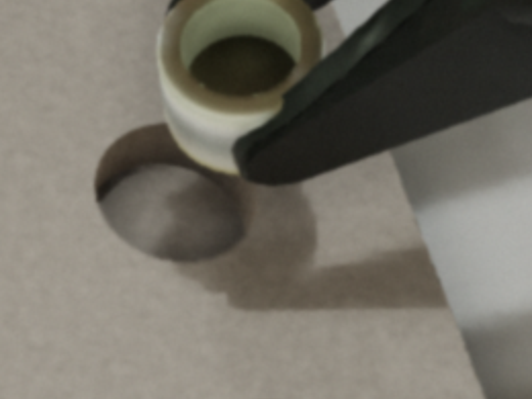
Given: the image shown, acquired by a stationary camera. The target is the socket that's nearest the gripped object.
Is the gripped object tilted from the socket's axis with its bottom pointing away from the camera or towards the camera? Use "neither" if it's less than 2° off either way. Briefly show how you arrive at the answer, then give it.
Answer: Bottom at (245, 116)
10 mm back along its center line: (241, 55)
If it were straight, that would be at (263, 53)
The difference has a component of 6.9 px towards the camera
At about 9.07 px/mm, that's 6.9 / 9.07 = 0.8 mm
Its tail end leans asin(0.8 / 10) = 5° that way, so its bottom points away from the camera
Answer: away
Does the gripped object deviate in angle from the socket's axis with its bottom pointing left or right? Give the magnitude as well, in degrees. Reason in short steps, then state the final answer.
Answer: Bottom at (245, 116)
10 mm back along its center line: (241, 55)
If it were straight, that would be at (263, 53)
The difference has a component of 21.0 px left
At about 11.25 px/mm, that's 21.0 / 11.25 = 1.9 mm
Its tail end leans asin(1.9 / 10) = 11° that way, so its bottom points right
Answer: right, 11°
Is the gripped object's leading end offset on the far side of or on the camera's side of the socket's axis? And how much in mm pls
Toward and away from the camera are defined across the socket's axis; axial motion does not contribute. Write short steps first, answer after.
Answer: Bottom at (245, 116), socket at (176, 191)
Gap along the axis ≈ 16.3 mm
Pushed straight in, it lands at (216, 212)
Its miss has a component of 8.4 px towards the camera
Scale that way ≈ 8.78 px/mm
Offset = 8.4 / 8.78 = 1.0 mm
Answer: camera's side, 1.0 mm
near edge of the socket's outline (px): (157, 258)
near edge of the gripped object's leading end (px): (227, 181)
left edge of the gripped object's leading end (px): (168, 101)
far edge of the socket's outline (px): (195, 127)
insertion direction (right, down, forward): [-0.22, 0.47, 0.85]
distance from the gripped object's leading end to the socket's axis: 4.3 mm
